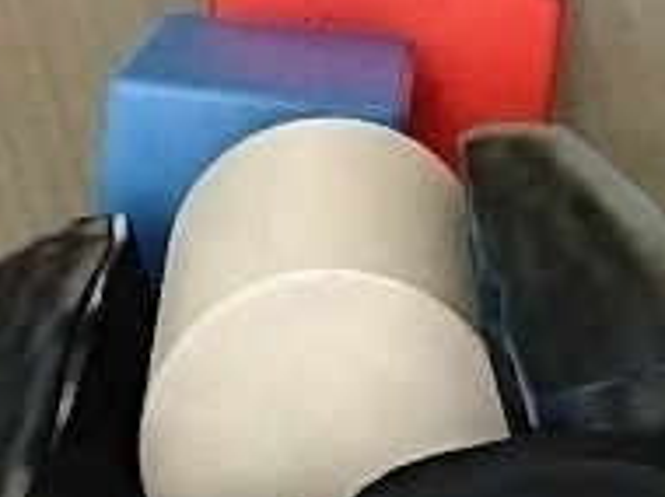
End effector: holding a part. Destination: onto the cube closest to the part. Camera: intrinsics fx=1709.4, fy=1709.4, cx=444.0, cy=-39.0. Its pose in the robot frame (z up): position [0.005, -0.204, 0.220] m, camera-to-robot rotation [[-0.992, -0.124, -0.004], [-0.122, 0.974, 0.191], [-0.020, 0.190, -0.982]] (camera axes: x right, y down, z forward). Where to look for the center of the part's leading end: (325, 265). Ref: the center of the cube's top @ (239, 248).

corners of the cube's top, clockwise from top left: (103, 71), (407, 109), (369, 418), (76, 382)
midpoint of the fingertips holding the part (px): (324, 288)
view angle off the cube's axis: 21.9 degrees
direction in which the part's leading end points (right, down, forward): [-0.06, -0.31, 0.95]
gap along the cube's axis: 3.3 mm
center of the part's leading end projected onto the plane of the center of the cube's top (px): (328, 253)

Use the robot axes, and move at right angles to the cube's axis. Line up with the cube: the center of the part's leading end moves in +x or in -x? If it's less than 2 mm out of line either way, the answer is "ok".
+x

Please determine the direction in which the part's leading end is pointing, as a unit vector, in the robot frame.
[0.10, -0.12, -0.99]

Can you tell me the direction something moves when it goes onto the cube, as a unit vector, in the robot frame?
[0.00, 0.00, -1.00]

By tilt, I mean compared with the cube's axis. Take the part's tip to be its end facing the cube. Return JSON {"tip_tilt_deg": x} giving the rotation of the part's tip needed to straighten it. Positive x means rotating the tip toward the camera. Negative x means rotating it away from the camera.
{"tip_tilt_deg": -5.6}

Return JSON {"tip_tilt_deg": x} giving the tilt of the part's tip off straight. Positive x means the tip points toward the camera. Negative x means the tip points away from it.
{"tip_tilt_deg": 5.6}

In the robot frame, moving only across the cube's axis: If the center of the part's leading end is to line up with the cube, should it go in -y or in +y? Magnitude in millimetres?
+y, 0.6 mm

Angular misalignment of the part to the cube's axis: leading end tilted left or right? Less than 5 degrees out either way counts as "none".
left

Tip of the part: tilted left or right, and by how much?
Left by 6.7°

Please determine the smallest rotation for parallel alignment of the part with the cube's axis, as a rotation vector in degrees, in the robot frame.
[7, 6, 0]
